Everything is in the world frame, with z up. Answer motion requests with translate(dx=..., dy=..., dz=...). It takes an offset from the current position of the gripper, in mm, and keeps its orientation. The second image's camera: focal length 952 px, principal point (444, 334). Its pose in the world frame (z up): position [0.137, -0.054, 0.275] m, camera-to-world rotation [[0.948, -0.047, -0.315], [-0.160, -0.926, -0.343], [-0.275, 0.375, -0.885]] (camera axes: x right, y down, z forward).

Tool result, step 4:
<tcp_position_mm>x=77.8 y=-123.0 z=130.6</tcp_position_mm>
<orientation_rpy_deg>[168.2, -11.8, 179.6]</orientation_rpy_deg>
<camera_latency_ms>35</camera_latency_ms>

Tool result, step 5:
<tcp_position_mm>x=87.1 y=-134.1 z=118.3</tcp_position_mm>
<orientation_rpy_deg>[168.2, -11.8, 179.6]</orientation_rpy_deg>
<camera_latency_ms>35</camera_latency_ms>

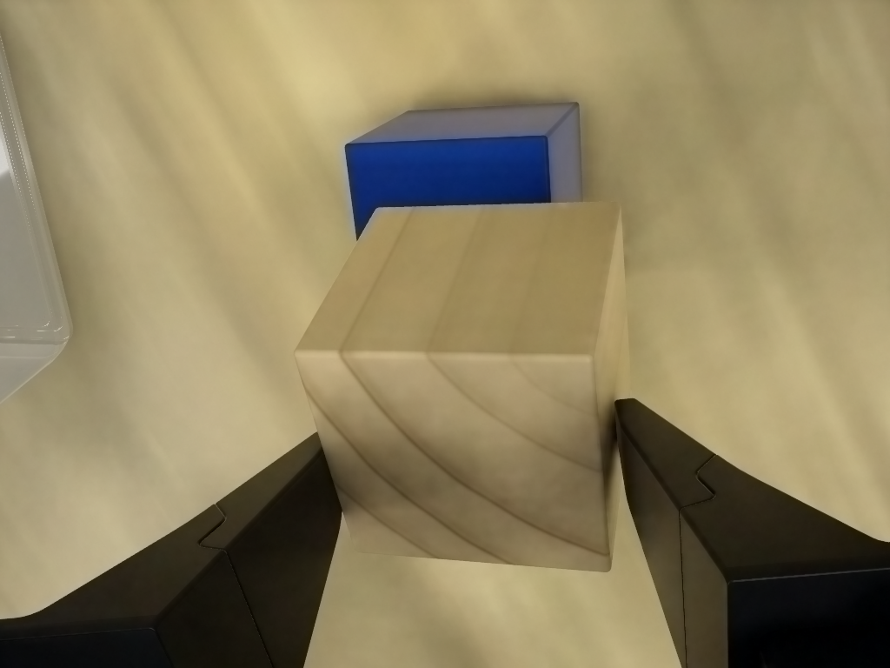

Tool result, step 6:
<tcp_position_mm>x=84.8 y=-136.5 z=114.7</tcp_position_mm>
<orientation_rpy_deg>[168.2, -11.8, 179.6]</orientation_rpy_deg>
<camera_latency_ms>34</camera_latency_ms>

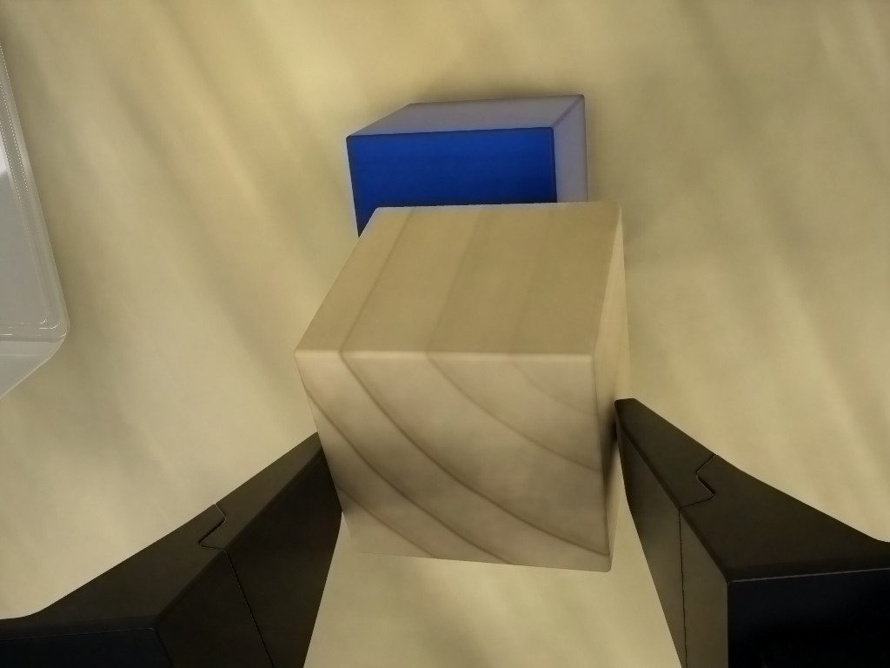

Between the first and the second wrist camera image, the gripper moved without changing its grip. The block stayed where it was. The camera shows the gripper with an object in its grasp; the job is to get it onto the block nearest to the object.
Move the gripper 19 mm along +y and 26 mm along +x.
translate(dx=26.0, dy=19.0, dz=0.0)
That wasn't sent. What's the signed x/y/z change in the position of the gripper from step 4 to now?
x=7.0 y=-13.5 z=-15.9
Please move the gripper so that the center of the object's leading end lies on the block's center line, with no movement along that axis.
translate(dx=-18.0, dy=9.6, dz=0.0)
